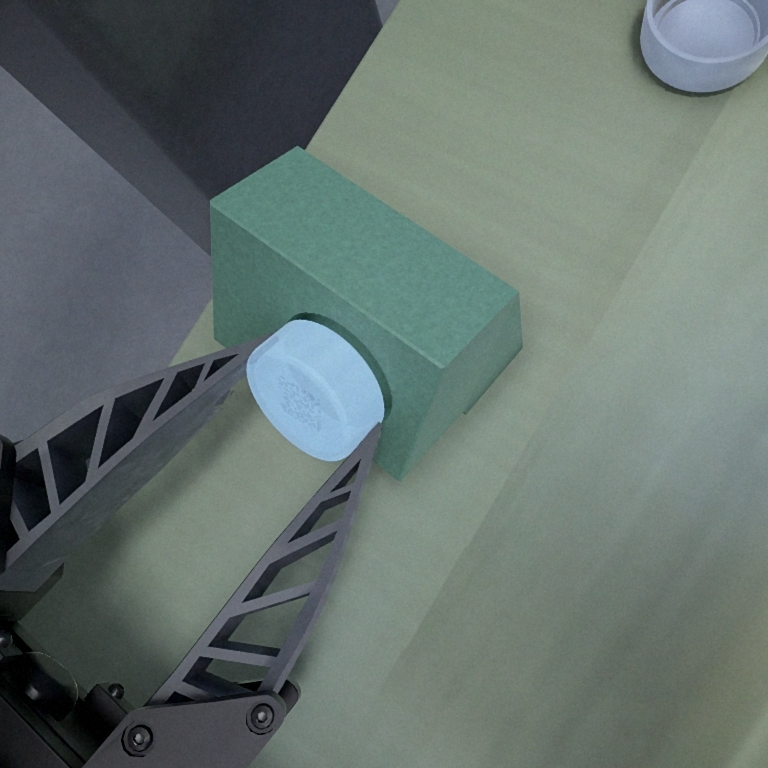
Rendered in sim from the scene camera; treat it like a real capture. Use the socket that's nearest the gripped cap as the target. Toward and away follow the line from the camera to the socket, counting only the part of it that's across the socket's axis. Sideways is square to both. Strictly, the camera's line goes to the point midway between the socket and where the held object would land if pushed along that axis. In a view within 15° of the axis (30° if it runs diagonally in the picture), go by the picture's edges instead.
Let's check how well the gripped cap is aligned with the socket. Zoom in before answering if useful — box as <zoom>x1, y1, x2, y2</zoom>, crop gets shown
<zoom>250, 240, 450, 440</zoom>
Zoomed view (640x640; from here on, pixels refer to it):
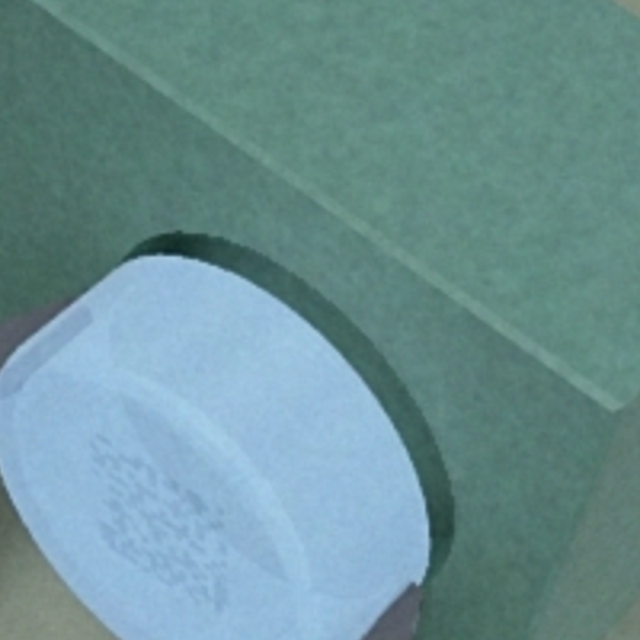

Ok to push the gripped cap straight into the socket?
Yes. It's lined up and straight, so slide it straight in.

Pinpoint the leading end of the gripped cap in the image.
(257, 440)

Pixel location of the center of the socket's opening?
(276, 421)

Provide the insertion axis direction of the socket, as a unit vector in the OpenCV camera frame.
[0.60, -0.59, 0.54]

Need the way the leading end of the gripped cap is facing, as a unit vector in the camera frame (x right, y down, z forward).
[0.61, -0.57, 0.55]

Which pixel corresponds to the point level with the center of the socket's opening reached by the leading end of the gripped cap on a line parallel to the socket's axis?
(276, 423)

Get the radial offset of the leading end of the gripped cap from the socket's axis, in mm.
0.2
